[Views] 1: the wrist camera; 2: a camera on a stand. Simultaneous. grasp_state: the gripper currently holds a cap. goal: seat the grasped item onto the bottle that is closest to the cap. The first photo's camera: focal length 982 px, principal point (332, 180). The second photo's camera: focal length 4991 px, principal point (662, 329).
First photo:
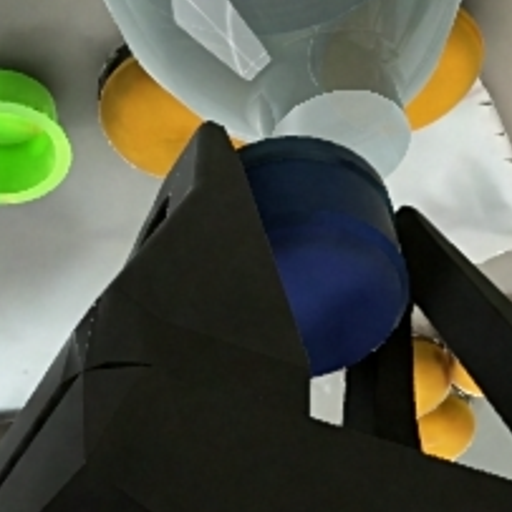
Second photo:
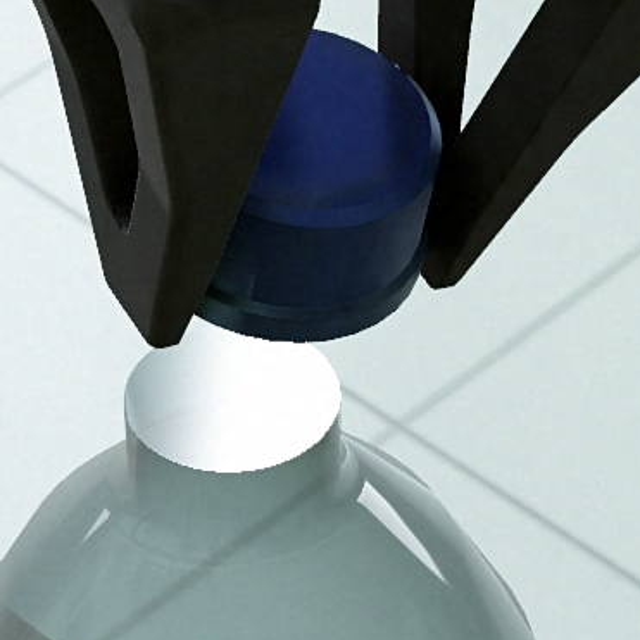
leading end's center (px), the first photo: (286, 226)
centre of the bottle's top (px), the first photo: (339, 146)
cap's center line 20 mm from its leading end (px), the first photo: (301, 307)
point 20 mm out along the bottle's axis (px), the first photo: (362, 228)
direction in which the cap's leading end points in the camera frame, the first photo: [-0.14, -0.56, 0.82]
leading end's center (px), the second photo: (276, 234)
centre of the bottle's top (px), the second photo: (232, 396)
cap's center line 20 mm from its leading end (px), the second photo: (303, 115)
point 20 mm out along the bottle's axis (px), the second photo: (227, 273)
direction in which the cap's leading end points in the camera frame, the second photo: [-0.21, 0.68, 0.70]
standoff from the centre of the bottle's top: 16.6 mm
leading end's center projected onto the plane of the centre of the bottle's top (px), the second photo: (279, 336)
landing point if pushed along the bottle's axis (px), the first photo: (272, 158)
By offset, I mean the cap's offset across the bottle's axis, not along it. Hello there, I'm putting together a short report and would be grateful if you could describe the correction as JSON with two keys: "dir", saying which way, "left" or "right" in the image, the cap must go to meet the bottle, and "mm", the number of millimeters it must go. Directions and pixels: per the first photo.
{"dir": "right", "mm": 12.0}
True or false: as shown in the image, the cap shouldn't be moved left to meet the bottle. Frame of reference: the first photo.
True
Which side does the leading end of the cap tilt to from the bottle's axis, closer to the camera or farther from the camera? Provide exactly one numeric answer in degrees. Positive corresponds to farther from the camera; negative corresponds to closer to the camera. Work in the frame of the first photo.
11
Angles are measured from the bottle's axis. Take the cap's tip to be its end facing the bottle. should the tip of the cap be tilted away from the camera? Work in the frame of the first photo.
no
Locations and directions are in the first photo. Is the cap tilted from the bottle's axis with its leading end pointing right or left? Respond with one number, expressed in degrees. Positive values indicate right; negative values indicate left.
1
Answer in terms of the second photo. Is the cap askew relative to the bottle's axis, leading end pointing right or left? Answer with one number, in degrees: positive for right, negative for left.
-10
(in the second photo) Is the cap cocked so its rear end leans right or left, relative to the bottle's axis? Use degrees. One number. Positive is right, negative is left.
10
